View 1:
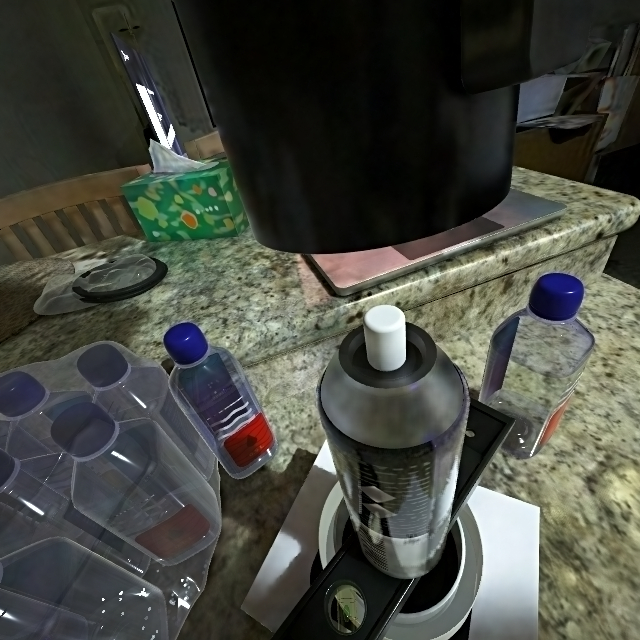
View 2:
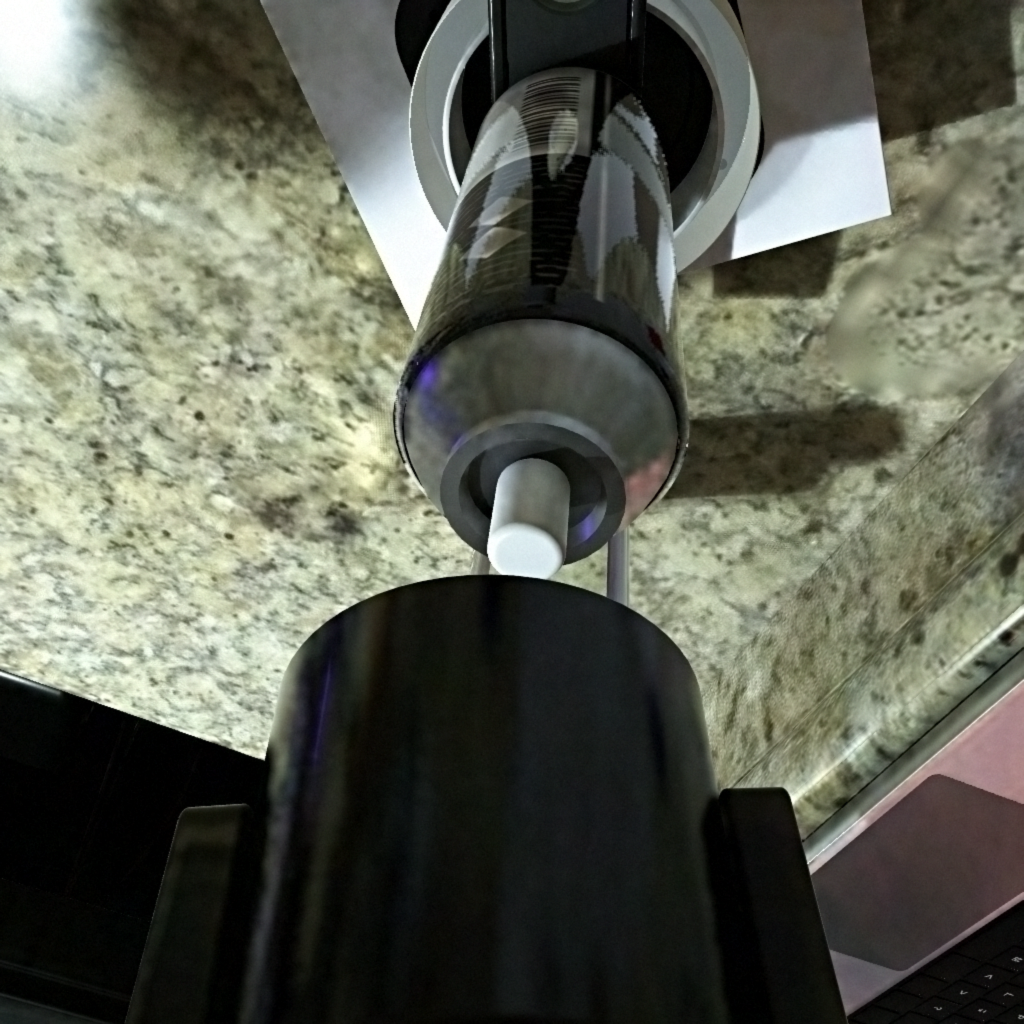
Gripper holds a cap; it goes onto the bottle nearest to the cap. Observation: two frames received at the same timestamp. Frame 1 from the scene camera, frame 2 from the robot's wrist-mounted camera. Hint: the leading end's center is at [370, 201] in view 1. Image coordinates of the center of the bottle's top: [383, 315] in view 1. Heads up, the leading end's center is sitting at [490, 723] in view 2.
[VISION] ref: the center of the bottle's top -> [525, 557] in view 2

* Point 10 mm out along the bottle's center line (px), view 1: [381, 286]
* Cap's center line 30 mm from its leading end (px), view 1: [346, 15]
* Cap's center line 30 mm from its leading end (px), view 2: [487, 964]
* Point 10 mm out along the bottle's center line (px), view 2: [519, 604]
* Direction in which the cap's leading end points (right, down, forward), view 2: [0.00, -0.66, 0.75]
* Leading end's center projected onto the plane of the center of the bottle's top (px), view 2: [514, 539]
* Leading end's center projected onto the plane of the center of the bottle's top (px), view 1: [380, 324]
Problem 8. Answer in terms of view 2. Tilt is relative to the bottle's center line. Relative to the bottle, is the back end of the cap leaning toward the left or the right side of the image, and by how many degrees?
Toward the right side, 5 degrees
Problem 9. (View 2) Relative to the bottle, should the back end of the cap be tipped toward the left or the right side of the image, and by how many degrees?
Toward the left side, 5 degrees
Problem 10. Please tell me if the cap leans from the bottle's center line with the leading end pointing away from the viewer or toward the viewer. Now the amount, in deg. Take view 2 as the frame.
Toward, 1°
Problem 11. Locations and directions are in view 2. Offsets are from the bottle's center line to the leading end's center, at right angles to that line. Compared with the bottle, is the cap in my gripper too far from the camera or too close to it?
It's too close to the camera.
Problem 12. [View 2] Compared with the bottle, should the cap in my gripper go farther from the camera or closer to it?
It should go farther from the camera.
